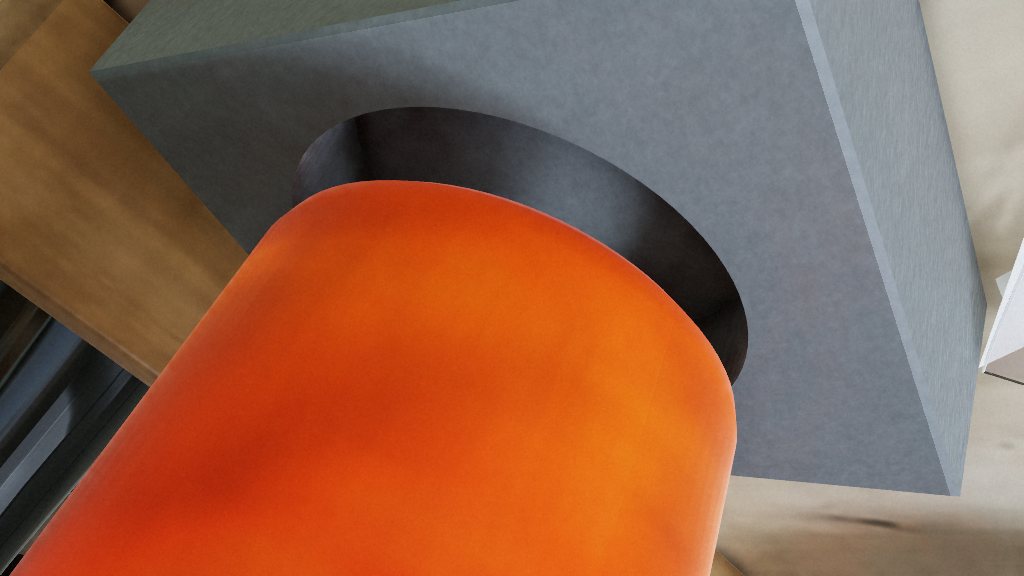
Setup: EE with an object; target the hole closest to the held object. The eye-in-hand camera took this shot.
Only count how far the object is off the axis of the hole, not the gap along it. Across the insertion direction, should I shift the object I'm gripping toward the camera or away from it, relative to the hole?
I should shift it away from the camera.
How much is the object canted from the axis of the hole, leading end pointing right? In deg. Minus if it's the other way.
0
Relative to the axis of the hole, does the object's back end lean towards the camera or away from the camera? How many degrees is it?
away, 1°
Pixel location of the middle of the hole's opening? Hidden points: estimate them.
[510, 290]
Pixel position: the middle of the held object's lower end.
[504, 332]
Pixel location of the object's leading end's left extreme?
[298, 237]
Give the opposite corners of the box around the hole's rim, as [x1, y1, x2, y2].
[292, 107, 747, 426]
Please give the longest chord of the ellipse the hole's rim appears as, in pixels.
487 px
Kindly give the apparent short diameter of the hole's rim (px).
268 px
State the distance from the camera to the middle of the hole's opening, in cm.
15.3 cm
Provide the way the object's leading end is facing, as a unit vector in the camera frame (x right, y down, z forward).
[0.36, -0.77, 0.53]
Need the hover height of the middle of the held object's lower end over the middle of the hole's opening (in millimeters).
11.1 mm
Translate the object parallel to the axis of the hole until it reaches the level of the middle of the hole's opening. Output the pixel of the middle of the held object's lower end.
[533, 268]
